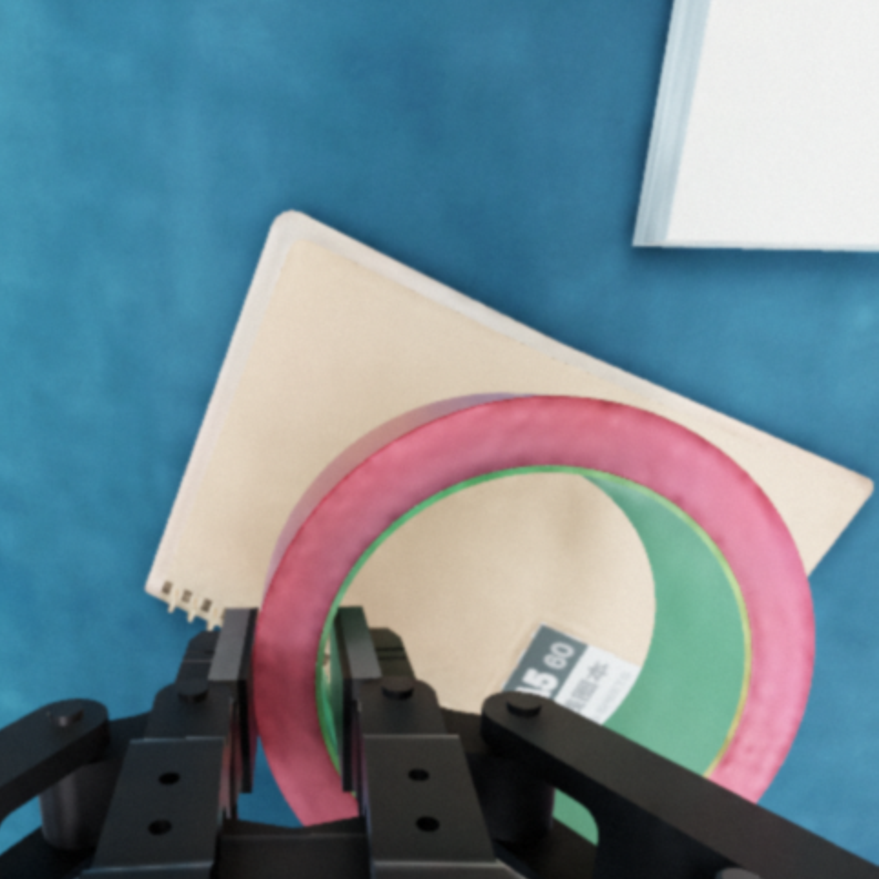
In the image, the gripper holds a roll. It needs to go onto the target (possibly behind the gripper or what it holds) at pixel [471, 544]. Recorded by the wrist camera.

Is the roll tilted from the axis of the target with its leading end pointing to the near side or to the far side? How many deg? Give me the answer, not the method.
far side, 5 degrees

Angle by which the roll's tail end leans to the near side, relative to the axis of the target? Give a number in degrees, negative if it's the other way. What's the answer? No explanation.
5

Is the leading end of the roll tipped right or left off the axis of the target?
left

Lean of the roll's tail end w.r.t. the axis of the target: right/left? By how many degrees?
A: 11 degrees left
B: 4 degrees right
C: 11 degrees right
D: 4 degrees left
C

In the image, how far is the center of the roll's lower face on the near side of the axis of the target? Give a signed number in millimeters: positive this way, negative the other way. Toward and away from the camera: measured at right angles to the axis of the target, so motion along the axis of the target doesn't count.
15.0

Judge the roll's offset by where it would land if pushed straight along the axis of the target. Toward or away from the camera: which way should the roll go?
Away from the camera
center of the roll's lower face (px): (485, 623)
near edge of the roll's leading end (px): (447, 398)
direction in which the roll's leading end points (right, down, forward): [0.00, -0.25, 0.97]
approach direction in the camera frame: [0.17, -0.36, 0.92]
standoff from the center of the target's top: 99.6 mm
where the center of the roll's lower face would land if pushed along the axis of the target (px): (467, 504)
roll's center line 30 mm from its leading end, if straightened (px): (495, 687)
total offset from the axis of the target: 15.0 mm
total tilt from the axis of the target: 12 degrees
